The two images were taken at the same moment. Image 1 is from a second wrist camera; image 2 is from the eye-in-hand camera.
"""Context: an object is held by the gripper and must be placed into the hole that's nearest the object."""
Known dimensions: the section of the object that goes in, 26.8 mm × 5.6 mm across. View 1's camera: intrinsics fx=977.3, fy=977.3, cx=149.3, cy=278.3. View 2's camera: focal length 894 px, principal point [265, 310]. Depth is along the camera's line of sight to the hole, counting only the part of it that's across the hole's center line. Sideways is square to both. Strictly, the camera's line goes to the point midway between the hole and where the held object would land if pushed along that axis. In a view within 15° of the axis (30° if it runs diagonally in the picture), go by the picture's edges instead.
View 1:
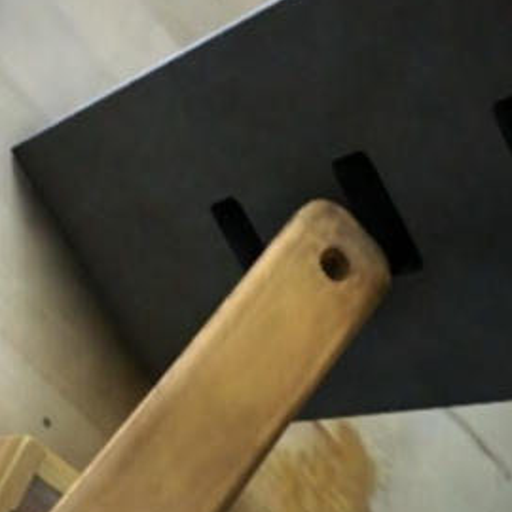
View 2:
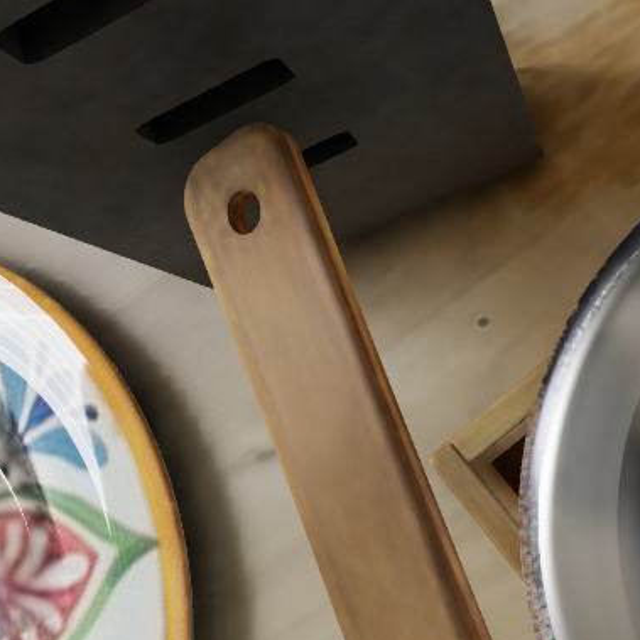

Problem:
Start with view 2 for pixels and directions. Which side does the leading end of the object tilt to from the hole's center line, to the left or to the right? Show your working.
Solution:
Leading end at [227, 147]
50 mm back along its center line: [316, 382]
If it were straight, that would be at [302, 390]
The difference has a component of 15.6 px to the right
At about 5.59 px/mm, that's 15.6 / 5.59 = 2.8 mm
Its rear end leans asin(2.8 / 50) = 3° that way, so its leading end points to the left
Answer: Left
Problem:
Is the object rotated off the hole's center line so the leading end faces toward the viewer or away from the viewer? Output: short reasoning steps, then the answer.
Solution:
If it were straight, the object would be seen about 64° from end-on
It's seen about 62° from end-on
Its rear end leans 64 - 62 = 2° toward the viewer, so its leading end points away from the viewer
Answer: Away
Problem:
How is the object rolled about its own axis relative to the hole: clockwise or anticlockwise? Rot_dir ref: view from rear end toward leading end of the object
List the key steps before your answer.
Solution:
Across its leading end, its midline runs from [192, 174] to [264, 118]
Matched to the hole, that would run from [184, 171] to [271, 122]
So it's rolled about 15° anticlockwise
Answer: Anticlockwise
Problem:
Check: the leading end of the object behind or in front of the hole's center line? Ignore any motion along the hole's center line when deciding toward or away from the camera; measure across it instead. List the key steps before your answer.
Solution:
View 2: leading end at [227, 147], hole at [214, 103]
View 1: leading end at [355, 233], hole at [377, 215]
Let g be the gap along the axis, d the offset away from view 2's camera, and s the offset to the right in view 2
s ≈ -0.2 mm
In view 2 it looks 8.6 mm out along the axis: 0.88 g + 0.48 d = 8.6
In view 1 it looks -0.6 mm across the axis (right is positive): -0.67 d + 0.74 s = -0.6
Solving: g = 9.4 mm, d = 0.7 mm
Answer: Behind
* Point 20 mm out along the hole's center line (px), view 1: [336, 257]
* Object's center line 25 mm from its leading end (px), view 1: [306, 294]
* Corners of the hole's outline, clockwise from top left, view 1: [327, 162], [365, 148], [427, 269], [388, 278]
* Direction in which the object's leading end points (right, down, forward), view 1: [0.55, -0.55, 0.63]
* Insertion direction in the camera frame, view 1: [0.60, -0.50, 0.62]
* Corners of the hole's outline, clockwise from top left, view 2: [130, 129], [276, 55], [298, 78], [159, 147]
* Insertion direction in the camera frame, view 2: [-0.28, -0.92, 0.26]
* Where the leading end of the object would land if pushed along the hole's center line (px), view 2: [214, 105]
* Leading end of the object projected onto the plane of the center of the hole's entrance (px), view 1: [374, 214]
